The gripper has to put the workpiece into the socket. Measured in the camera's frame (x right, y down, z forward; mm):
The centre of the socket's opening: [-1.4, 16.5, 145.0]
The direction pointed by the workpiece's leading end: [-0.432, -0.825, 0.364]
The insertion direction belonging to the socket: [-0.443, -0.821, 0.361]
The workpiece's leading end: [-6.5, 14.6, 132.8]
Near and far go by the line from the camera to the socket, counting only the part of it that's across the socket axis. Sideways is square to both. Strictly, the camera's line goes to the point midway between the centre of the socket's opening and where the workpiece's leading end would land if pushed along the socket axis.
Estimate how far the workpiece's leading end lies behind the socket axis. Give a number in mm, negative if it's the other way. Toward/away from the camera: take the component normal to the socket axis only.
-12.5
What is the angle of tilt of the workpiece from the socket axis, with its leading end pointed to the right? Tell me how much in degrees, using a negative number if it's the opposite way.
1
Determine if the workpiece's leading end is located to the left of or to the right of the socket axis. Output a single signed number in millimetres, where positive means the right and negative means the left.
-4.6
